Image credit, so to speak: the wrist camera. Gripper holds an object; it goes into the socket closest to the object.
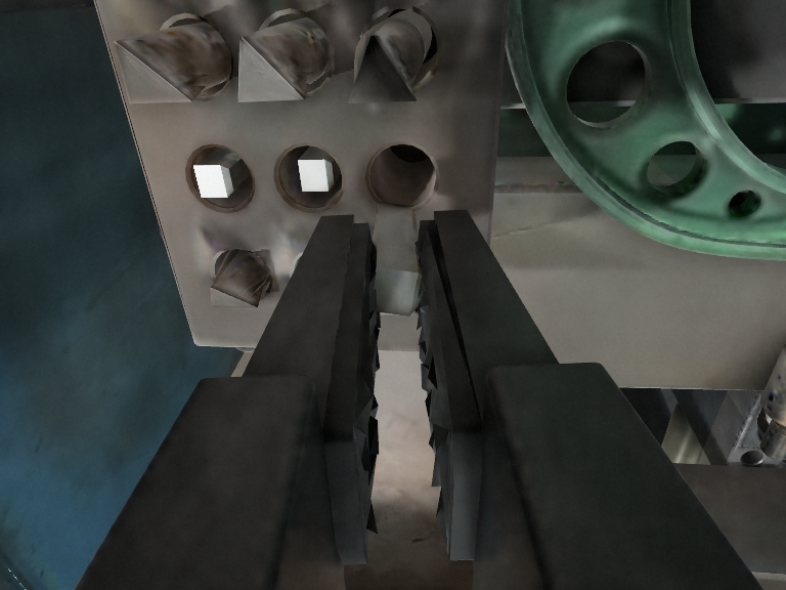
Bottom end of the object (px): (394, 221)
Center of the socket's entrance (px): (402, 178)
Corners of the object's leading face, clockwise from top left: (378, 201), (416, 206), (409, 241), (373, 236)
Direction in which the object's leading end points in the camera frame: [-0.01, -0.48, 0.87]
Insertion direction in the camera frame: [0.10, -0.52, 0.85]
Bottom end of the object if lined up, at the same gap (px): (395, 205)
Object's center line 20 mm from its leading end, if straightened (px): (378, 285)
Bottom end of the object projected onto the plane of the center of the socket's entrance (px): (401, 193)

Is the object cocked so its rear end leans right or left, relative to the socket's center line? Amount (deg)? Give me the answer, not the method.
Right, 6°

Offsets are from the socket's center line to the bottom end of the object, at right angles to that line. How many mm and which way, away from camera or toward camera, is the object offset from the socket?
2.8 mm away from the camera.

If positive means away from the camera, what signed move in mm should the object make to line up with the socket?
-2.8 mm

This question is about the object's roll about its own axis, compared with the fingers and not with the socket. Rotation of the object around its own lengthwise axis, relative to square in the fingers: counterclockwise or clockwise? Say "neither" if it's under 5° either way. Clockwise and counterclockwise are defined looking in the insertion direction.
Clockwise
